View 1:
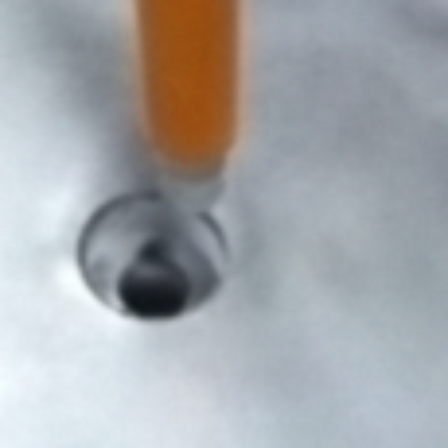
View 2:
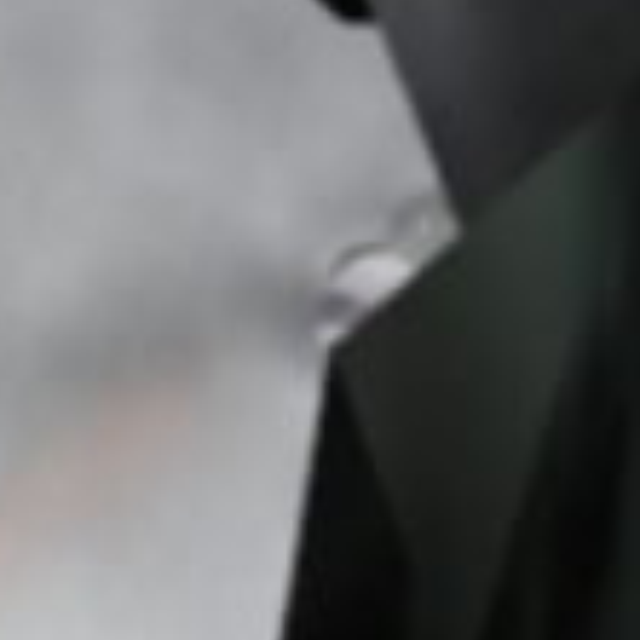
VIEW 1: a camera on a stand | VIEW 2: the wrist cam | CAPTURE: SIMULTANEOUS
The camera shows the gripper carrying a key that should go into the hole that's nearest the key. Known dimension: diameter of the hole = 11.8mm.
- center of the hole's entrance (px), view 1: (153, 255)
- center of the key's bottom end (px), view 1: (193, 195)
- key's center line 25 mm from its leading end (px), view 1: (188, 29)
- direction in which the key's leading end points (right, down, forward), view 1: [-0.19, 0.35, 0.92]
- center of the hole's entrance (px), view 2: (394, 328)
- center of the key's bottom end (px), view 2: (409, 239)
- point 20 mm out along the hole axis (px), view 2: (577, 203)
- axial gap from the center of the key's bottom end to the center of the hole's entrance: 5.4 mm
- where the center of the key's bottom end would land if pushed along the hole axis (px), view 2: (361, 273)
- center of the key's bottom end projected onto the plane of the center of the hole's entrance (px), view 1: (192, 224)
